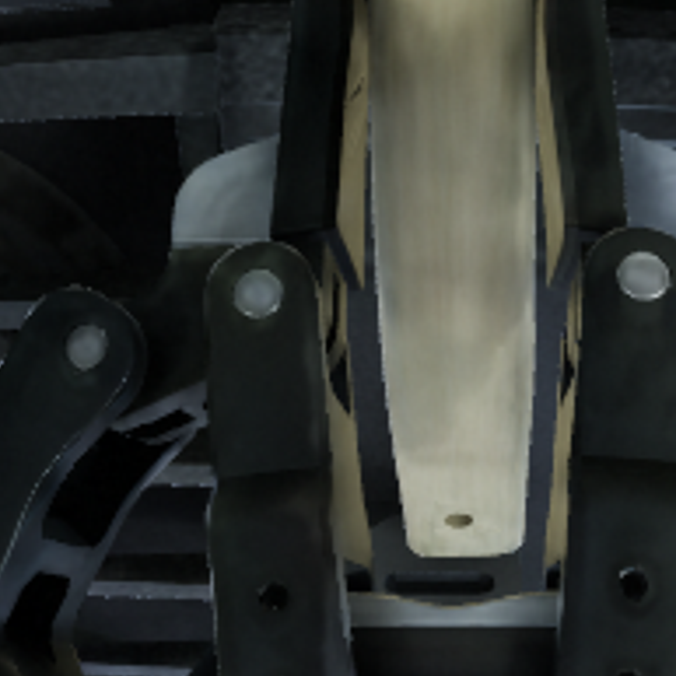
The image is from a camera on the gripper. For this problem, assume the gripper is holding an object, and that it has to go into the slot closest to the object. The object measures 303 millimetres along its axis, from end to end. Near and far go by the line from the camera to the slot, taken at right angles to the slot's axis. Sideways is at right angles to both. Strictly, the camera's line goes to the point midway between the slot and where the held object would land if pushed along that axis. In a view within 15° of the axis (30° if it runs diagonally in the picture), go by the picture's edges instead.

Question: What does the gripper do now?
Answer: Swing the object's back end 13 deg to the right and 3 deg toward the viewer, pivoting on its leading end. Move the object 1 mm to the left and 7 mm toward the viewer. Then push it straight in.
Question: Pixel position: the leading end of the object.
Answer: (465, 547)
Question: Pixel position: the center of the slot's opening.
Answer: (439, 583)
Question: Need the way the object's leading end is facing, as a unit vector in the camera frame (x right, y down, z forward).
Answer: [0.00, 0.65, 0.76]
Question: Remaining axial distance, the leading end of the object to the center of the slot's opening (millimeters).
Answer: Can't tell exactly at this size: about 0 to 21 mm. A closer look would help.
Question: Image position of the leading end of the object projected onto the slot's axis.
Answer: (447, 567)
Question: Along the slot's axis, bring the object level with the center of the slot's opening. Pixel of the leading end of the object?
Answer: (456, 563)
